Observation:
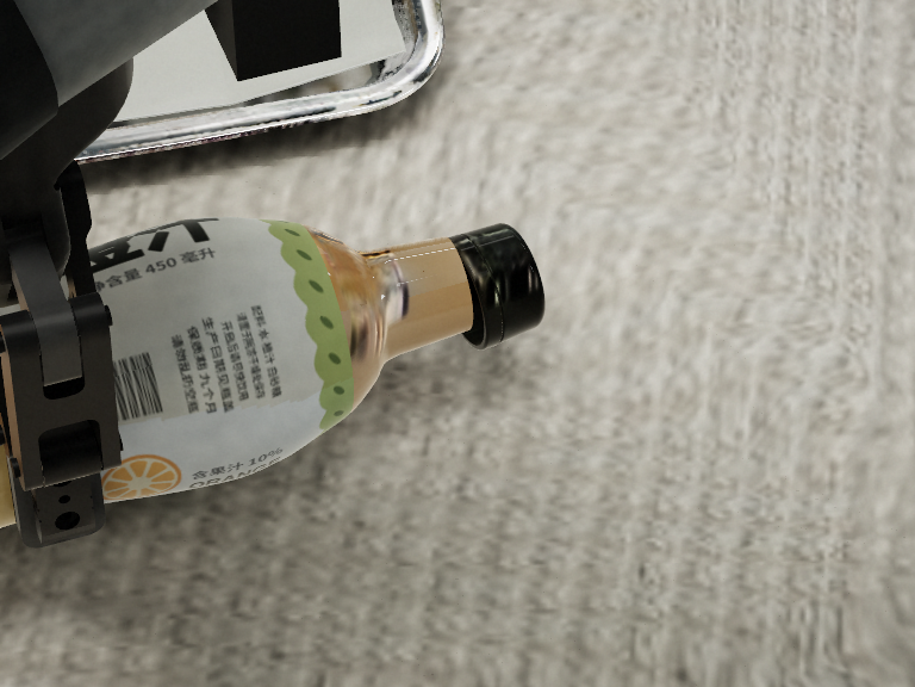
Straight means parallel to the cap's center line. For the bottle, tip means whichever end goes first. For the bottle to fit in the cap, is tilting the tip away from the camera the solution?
Yes
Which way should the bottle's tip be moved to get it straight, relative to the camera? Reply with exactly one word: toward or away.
away
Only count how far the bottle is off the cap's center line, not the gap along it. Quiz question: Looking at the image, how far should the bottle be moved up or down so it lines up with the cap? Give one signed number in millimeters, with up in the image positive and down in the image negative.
-3.5 mm
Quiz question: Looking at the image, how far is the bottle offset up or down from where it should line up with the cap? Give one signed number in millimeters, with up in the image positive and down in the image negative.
+3.5 mm
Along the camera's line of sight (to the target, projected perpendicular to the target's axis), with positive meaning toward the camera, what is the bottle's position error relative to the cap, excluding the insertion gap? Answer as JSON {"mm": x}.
{"mm": 6.2}
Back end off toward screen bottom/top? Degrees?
Toward screen top, 4°
